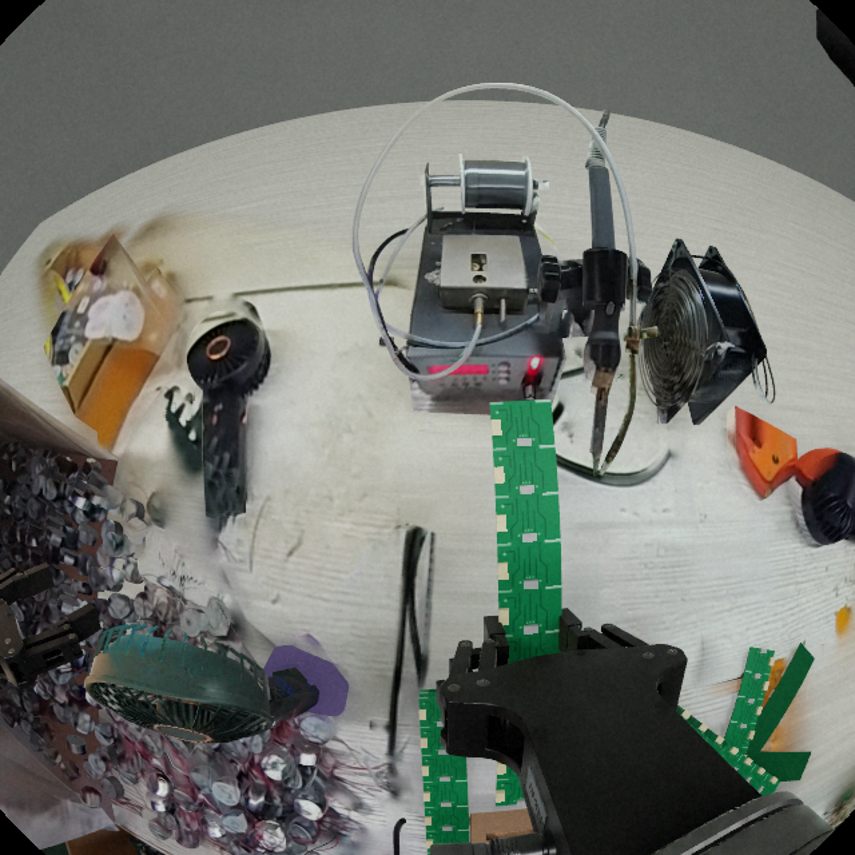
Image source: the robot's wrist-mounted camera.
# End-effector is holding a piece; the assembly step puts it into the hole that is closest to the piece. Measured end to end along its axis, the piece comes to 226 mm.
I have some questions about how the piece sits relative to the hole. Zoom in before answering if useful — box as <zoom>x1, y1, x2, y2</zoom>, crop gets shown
<zoom>450, 715, 590, 855</zoom>
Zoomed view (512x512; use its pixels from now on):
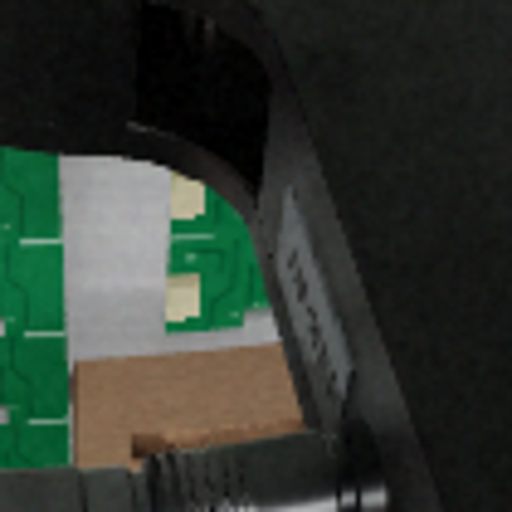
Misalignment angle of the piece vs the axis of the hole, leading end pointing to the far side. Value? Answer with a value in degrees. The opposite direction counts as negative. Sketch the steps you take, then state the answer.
If it were straight, the piece would be seen about 47° from end-on
It's seen about 47° from end-on
Its back end leans 47 - 47 = 0°
Final answer: 0
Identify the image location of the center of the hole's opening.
(234, 438)
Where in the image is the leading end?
(265, 327)
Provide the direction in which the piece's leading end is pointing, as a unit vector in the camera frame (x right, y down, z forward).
[0.03, 0.98, -0.20]
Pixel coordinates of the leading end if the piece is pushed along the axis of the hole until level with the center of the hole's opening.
(259, 444)
